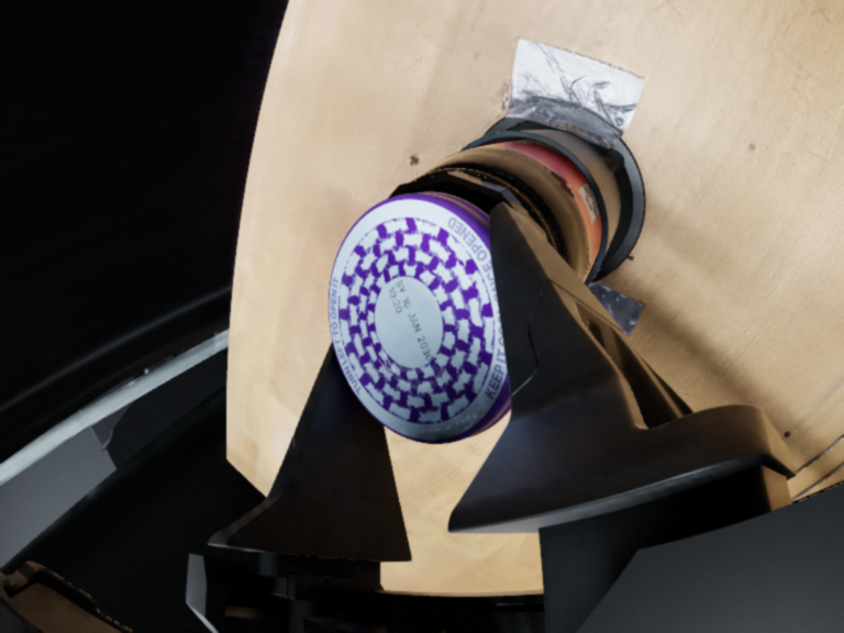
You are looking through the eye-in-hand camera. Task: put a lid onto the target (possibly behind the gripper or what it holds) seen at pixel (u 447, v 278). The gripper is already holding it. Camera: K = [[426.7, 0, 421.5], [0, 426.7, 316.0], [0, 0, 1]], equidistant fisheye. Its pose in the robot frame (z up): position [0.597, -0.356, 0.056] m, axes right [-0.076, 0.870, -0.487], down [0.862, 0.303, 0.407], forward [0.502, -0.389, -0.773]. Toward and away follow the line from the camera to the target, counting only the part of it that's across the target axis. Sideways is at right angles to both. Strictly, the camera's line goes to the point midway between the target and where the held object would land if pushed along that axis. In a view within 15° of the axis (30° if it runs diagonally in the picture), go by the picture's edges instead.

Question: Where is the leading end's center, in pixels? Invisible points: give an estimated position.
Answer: [423, 319]
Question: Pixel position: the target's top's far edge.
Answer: [389, 327]
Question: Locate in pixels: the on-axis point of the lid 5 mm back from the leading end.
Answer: [410, 321]
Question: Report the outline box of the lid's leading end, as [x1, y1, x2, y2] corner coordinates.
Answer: [343, 192, 538, 439]
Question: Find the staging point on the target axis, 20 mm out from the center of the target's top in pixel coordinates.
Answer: [412, 305]
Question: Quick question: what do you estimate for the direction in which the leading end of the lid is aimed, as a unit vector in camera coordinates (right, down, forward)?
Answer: [0.65, -0.13, 0.75]
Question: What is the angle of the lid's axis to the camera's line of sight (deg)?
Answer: 41.5°
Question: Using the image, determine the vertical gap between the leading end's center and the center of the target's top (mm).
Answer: 15 mm
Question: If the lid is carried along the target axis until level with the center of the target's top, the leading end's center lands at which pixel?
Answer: [447, 299]
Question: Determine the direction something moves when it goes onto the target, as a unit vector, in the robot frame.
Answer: [0.00, 0.00, -1.00]
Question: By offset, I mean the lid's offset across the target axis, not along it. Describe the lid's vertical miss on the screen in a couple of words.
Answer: Too far down
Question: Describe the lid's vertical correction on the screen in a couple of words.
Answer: Move it up
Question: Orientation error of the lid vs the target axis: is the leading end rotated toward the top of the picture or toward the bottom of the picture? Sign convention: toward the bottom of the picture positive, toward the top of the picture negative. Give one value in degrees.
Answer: 18.6
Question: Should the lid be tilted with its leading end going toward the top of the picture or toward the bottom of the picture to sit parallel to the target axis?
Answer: up
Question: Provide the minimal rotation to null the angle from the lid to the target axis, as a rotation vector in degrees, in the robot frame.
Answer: [-14, 13, 0]
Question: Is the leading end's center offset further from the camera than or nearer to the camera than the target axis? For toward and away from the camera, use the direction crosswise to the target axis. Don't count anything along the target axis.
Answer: further
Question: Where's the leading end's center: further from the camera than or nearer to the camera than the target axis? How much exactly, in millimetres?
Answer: further, 5 mm
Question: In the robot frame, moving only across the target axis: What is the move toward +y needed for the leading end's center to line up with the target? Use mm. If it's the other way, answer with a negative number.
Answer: -1
